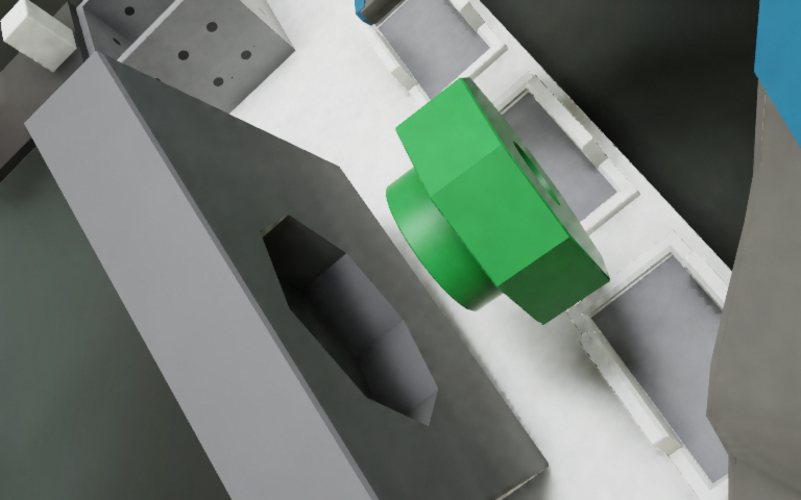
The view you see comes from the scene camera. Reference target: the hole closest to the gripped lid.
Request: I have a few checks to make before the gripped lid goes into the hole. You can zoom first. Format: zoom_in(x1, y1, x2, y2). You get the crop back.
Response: zoom_in(180, 40, 640, 500)
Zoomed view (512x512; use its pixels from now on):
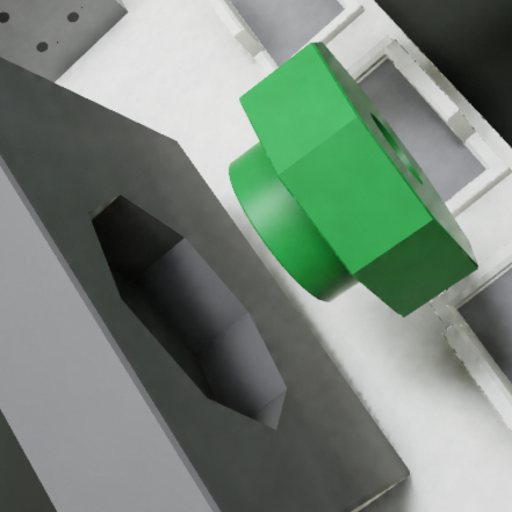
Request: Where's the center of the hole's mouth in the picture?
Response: (194, 306)
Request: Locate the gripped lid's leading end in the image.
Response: (281, 231)
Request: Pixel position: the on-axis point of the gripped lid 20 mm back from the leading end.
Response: (381, 160)
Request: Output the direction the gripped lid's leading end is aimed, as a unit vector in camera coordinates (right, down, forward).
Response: [-0.78, 0.57, 0.25]
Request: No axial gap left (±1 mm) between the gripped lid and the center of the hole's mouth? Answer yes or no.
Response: no
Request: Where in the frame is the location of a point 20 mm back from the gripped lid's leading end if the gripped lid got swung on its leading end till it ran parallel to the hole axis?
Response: (376, 153)
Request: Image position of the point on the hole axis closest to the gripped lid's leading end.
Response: (283, 233)
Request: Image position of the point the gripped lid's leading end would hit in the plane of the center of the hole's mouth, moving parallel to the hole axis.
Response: (192, 304)
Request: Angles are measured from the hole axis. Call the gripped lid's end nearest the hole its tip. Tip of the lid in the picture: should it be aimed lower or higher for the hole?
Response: lower
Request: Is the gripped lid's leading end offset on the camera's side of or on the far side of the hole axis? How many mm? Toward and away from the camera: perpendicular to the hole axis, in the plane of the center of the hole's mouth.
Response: 0 mm
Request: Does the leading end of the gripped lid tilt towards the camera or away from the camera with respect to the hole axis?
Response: away
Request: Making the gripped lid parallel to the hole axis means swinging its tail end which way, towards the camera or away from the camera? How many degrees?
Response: away, 2°
